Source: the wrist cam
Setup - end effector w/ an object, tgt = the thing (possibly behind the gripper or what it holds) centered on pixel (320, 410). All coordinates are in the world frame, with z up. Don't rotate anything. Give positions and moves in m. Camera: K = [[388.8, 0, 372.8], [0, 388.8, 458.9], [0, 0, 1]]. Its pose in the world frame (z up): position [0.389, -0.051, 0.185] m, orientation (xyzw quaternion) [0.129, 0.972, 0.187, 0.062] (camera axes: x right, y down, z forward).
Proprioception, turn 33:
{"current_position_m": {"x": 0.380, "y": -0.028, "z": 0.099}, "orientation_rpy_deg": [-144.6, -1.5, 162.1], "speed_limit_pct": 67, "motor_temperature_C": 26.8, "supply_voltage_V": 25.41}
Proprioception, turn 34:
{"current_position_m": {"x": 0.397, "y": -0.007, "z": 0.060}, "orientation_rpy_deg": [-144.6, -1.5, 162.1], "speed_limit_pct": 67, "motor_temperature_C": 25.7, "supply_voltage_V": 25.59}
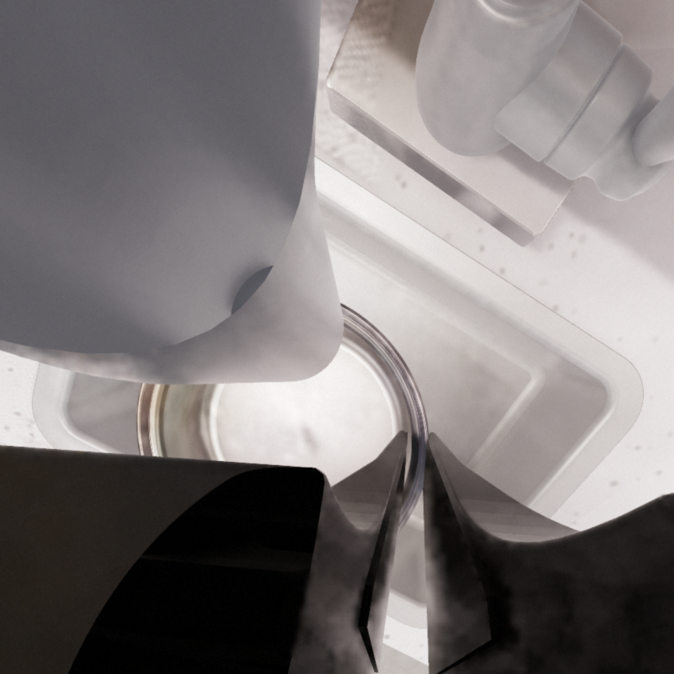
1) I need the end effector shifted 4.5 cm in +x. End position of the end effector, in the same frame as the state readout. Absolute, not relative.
{"x": 0.442, "y": -0.007, "z": 0.060}
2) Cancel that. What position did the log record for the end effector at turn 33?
{"x": 0.380, "y": -0.028, "z": 0.099}
